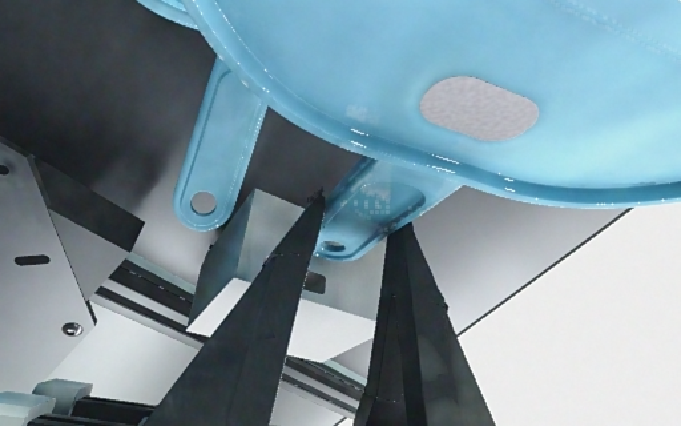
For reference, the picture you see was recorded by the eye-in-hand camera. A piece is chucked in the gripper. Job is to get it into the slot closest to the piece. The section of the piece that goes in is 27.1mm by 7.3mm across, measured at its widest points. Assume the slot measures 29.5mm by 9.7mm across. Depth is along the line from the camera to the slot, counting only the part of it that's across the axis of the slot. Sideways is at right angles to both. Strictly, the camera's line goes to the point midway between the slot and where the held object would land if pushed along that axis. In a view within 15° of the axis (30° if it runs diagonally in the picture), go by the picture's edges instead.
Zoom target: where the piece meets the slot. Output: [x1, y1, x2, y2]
[210, 20, 490, 300]
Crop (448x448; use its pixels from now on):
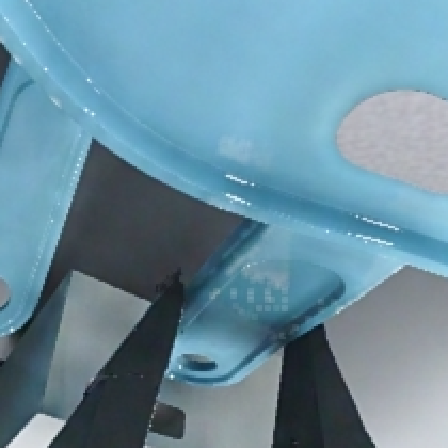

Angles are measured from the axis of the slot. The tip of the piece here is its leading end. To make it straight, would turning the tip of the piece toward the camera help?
Yes

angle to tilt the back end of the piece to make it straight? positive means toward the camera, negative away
-18°

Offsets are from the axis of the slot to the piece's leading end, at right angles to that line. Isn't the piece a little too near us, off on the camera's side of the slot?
No

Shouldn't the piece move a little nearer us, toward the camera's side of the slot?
Yes
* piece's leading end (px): (180, 372)
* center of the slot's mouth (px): (136, 410)
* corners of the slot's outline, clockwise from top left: (87, 376), (185, 410), (184, 442), (81, 410)
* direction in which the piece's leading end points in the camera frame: [-0.35, 0.37, 0.86]
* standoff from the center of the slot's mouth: 2.2 mm
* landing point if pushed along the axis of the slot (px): (176, 375)
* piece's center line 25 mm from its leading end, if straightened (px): (231, 328)
